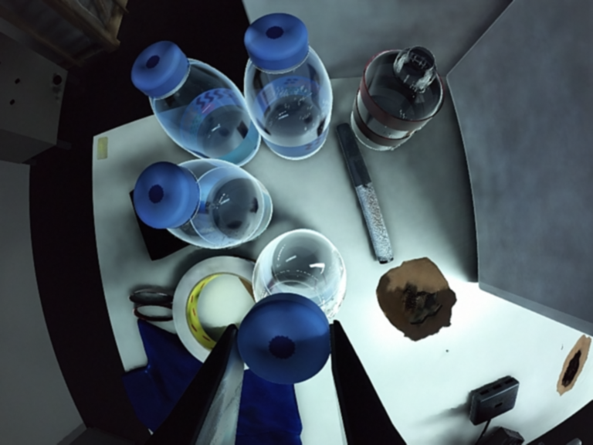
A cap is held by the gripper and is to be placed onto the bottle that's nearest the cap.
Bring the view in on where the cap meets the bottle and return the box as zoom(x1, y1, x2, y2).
zoom(190, 220, 370, 400)
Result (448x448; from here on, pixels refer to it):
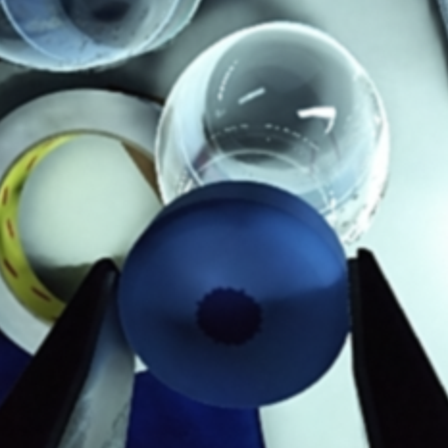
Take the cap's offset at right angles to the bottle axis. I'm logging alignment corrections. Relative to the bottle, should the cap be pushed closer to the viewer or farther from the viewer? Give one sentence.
It should be pushed closer to the viewer.
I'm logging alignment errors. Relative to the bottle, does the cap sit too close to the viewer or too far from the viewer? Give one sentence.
It sits too far from the viewer.
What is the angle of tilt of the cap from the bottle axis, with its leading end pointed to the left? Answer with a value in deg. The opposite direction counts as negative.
-1
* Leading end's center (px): (241, 280)
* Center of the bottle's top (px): (257, 209)
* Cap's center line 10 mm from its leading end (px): (233, 309)
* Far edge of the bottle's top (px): (238, 284)
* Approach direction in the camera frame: [0.06, 0.00, 1.00]
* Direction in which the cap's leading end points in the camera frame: [0.08, 0.00, 1.00]
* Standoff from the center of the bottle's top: 30.2 mm
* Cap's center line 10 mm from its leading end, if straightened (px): (234, 309)
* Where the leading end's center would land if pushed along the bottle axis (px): (257, 218)
